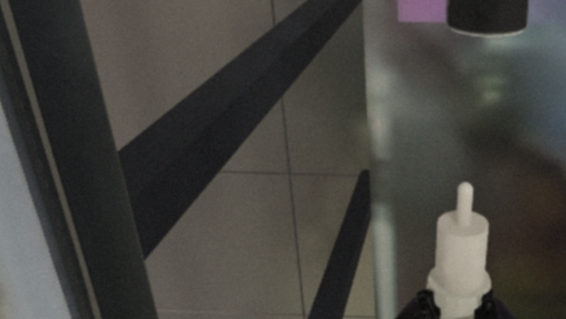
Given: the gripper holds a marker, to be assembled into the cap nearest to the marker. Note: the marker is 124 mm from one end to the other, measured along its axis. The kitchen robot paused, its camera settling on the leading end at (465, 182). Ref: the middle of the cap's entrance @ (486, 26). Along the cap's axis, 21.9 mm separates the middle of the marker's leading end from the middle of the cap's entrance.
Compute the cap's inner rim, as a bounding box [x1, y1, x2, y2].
[452, 18, 520, 35]

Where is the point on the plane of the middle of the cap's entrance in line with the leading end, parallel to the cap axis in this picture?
(470, 29)

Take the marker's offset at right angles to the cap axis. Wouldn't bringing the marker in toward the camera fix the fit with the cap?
No

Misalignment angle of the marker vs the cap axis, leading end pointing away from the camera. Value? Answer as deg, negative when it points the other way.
2

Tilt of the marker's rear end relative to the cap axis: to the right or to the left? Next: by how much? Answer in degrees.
Left, 2°

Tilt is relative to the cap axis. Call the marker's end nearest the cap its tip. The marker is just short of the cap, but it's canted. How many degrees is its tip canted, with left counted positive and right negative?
-2°
